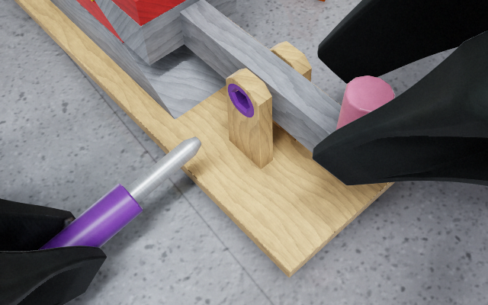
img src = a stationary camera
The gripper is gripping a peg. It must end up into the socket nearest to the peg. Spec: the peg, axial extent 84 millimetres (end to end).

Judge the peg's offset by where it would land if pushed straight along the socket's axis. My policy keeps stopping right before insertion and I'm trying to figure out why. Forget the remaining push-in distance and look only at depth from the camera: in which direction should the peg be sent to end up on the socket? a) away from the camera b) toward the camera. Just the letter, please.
b
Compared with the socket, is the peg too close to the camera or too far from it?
Too far
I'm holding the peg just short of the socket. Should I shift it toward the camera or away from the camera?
I should shift it toward the camera.
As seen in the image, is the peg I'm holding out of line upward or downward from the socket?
downward
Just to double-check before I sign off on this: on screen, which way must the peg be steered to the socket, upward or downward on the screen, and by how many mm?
Upward, 3.3 mm
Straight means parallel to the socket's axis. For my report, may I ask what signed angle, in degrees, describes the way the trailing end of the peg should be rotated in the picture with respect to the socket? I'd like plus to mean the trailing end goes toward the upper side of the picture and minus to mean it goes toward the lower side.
+5°
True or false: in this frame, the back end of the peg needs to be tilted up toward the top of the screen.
True
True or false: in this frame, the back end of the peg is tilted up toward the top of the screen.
False
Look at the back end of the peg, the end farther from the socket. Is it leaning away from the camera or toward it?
Away
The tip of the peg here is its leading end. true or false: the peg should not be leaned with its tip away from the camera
false
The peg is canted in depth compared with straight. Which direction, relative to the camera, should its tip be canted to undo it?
Away from the camera
